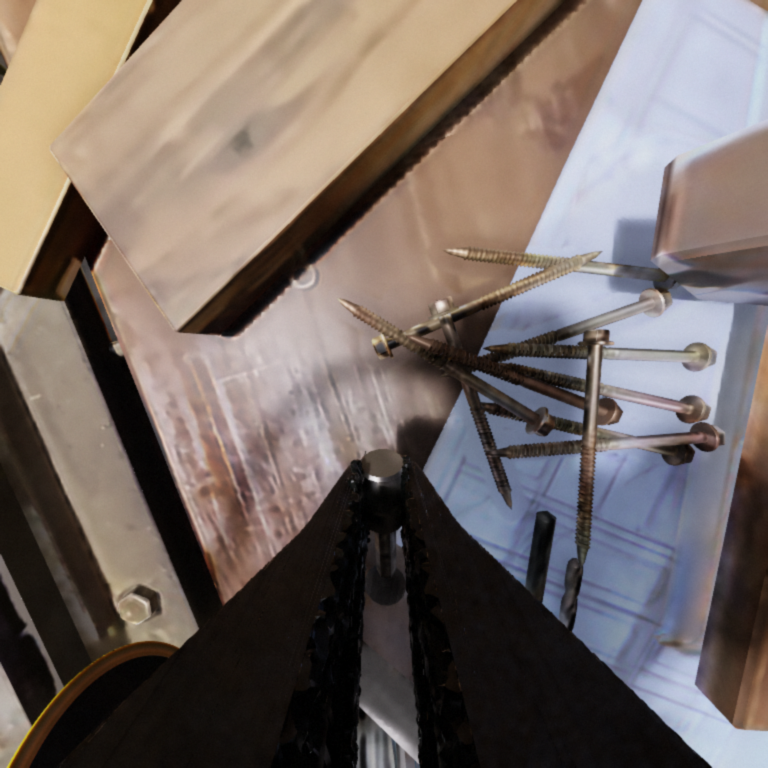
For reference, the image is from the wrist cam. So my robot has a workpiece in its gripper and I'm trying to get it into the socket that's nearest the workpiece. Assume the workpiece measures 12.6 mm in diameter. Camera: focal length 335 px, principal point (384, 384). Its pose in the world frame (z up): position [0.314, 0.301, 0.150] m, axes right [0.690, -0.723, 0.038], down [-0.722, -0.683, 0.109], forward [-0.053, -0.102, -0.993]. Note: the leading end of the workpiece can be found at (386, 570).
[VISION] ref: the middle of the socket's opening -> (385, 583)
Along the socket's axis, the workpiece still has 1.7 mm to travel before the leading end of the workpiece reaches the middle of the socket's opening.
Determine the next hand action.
Swing the workpiece's back end 7° to the right, pivoting on its leading end. Move the workpiece 3.3 mm toward the viewer. Then push it straight in.

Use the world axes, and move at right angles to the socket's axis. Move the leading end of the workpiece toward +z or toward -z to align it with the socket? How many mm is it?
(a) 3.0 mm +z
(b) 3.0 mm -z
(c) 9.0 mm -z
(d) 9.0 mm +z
a

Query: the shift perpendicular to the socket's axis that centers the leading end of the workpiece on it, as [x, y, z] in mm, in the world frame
[-1.2, -0.6, 3.0]

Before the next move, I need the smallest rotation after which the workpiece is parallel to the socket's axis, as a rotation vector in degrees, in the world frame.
[3, 1, -7]

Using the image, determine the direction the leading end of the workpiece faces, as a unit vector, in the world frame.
[-0.64, -0.67, -0.39]
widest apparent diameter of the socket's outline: 43 px
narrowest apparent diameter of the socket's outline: 40 px
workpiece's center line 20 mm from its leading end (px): (385, 530)
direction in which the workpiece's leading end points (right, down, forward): [0.03, 0.87, 0.48]
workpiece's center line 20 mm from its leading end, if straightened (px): (393, 531)
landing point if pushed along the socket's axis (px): (386, 573)
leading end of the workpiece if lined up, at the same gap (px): (385, 580)
